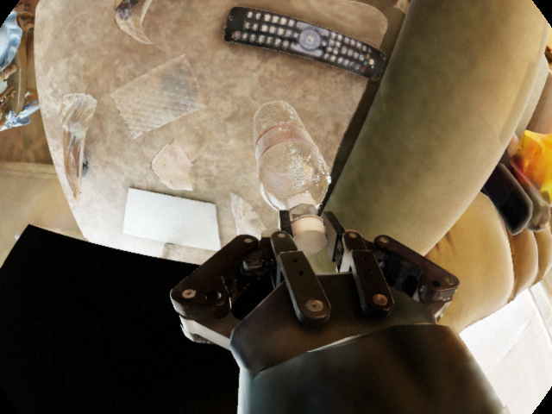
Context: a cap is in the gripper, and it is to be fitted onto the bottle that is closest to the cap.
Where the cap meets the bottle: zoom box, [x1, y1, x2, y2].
[250, 180, 350, 280]
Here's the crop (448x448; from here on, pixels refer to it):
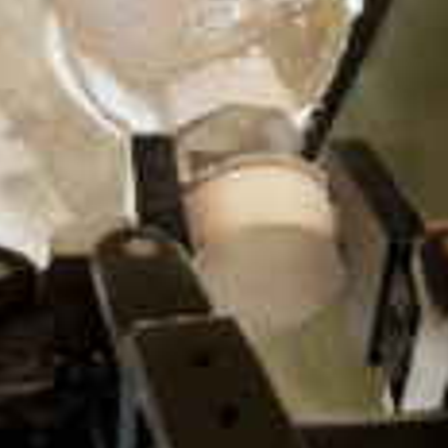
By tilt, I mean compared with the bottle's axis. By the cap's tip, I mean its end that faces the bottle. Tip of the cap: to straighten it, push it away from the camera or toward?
Toward
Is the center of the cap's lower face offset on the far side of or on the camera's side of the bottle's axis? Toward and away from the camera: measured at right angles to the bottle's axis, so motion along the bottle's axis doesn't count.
Far side
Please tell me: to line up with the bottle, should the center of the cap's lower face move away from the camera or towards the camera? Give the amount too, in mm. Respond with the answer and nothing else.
Towards, 5.1 mm
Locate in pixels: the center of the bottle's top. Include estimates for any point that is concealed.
x=234, y=156
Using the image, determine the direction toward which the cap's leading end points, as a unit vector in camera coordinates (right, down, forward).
[-0.09, -0.62, 0.78]
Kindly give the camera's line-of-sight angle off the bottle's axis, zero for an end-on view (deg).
47°
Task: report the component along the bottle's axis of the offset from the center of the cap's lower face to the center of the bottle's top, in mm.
10.6 mm
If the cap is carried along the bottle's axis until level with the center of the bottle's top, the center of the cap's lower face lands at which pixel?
x=237, y=176
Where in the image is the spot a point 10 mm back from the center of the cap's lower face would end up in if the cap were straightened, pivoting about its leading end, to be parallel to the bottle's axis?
x=260, y=268
